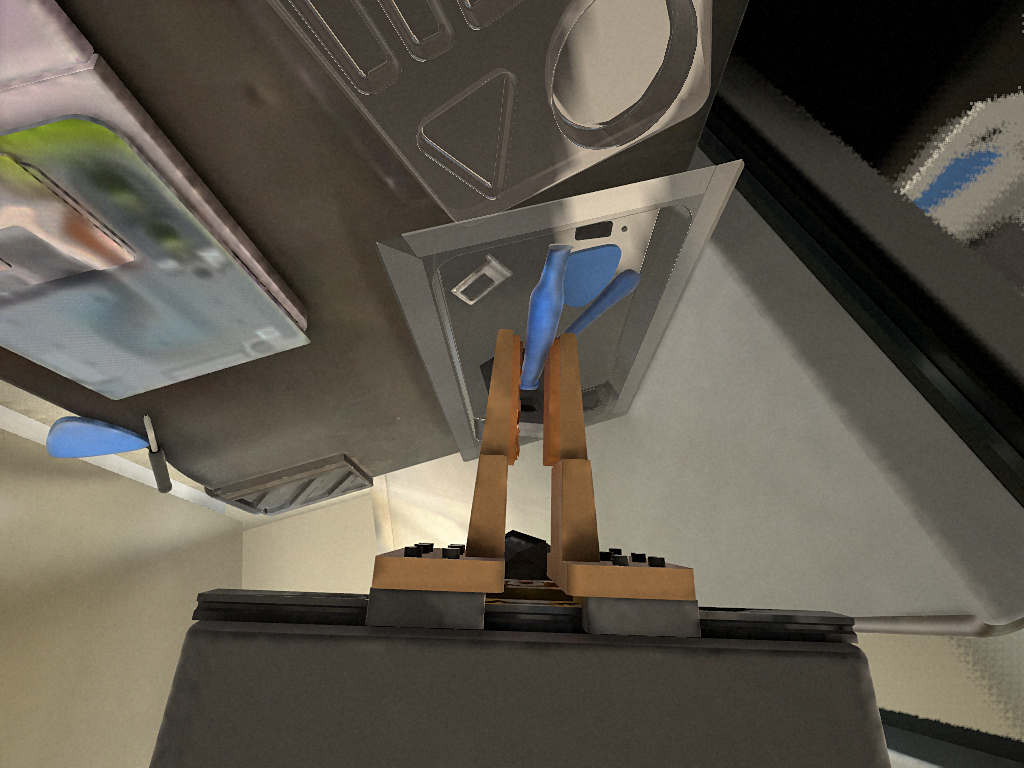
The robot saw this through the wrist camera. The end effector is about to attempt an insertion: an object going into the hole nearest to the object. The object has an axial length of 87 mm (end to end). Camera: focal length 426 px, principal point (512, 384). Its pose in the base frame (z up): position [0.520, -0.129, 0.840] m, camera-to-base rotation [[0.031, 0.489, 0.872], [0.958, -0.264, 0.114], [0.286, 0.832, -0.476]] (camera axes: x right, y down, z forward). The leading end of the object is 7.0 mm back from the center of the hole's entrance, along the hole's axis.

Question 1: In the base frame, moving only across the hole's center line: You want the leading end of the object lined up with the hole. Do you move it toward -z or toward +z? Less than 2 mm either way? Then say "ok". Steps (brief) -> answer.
Move to the right ≈ 1.4 mm, along [0.09, 0.88, 0.46]
Move further from the camera ≈ -4.6 mm, along [-0.20, 0.47, -0.86]
z: 1.4 × 0.46 + -4.6 × -0.86 = 4.6 mm
Answer: +z
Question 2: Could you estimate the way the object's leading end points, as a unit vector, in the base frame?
[0.98, -0.01, -0.21]
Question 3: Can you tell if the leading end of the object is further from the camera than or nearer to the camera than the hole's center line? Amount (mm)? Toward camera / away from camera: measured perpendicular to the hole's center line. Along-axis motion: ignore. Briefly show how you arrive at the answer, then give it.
Leading end at (525, 387), hole at (526, 404)
Gap along the axis ≈ 7.0 mm
Pushed straight in, it lands at (524, 392)
Its miss has a component of 11.3 px further from the camera
Scale that way ≈ 2.47 px/mm
Offset = 11.3 / 2.47 = 4.6 mm
Answer: 4.6 mm further
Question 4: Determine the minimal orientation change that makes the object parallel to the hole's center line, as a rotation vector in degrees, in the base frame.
[0, 1, 1]
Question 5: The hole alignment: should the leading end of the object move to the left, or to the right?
Right
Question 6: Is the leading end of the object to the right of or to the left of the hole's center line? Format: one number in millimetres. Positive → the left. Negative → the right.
1.4
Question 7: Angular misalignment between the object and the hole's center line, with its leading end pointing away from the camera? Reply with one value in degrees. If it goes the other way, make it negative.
-1
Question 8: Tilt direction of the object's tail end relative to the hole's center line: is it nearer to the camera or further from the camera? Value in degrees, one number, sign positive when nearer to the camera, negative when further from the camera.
-1
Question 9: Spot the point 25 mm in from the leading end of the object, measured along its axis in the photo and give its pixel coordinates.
(531, 364)
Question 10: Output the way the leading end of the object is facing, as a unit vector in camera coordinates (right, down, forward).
[-0.04, 0.30, 0.95]
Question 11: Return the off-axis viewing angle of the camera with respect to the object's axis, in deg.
18
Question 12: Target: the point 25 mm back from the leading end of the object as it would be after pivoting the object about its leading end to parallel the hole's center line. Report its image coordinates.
(529, 365)
